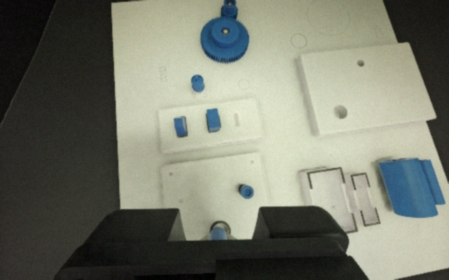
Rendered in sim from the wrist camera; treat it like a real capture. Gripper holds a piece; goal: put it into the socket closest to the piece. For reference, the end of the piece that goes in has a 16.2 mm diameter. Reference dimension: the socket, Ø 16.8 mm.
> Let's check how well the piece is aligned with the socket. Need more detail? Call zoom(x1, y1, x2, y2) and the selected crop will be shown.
zoom(170, 180, 270, 280)
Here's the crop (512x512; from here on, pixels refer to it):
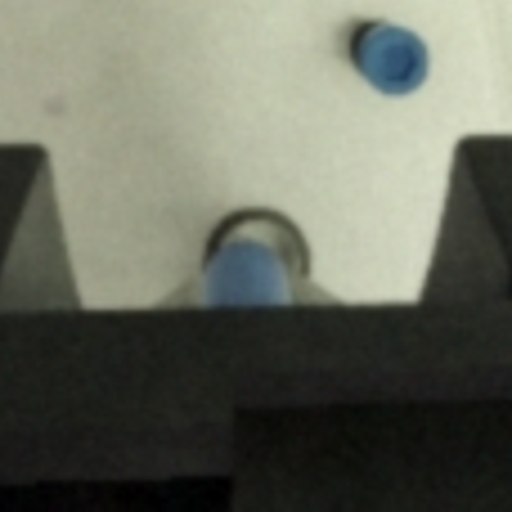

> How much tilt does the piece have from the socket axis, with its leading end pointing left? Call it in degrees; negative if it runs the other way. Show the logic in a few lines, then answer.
Leading end at (245, 284)
10 mm back along its center line: (244, 304)
If it were straight, that would be at (245, 304)
The difference has a component of 0.7 px left
At about 5.6 px/mm, that's 0.7 / 5.6 = 0.1 mm
Its back end leans asin(0.1 / 10) = 1° that way, so its leading end points right
Answer: -1

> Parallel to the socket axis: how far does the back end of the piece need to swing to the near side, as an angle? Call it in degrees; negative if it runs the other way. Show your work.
Leading end at (245, 284)
10 mm back along its center line: (244, 304)
If it were straight, that would be at (245, 304)
The difference has a component of 0.1 px to the near side
At about 6.05 px/mm, that's 0.1 / 6.05 = 0.0 mm
Its back end leans asin(0.0 / 10) = 0° that way
Answer: 0

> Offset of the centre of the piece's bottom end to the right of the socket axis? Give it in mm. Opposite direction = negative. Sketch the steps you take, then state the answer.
Leading end at (245, 284), socket at (257, 265)
Gap along the axis ≈ 11.0 mm
Pushed straight in, it lands at (244, 264)
Its miss has a component of 13.0 px left
Scale that way ≈ 4.96 px/mm
Offset = 13.0 / 4.96 = 2.6 mm
Answer: -2.6

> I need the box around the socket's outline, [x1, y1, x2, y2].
[215, 220, 299, 310]

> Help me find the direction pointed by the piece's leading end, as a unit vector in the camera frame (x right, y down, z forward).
[-0.04, 0.18, 0.98]

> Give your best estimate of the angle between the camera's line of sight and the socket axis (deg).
18°

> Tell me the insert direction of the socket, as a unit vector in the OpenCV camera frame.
[-0.05, 0.18, 0.98]

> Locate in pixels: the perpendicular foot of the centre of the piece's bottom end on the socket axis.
(258, 285)
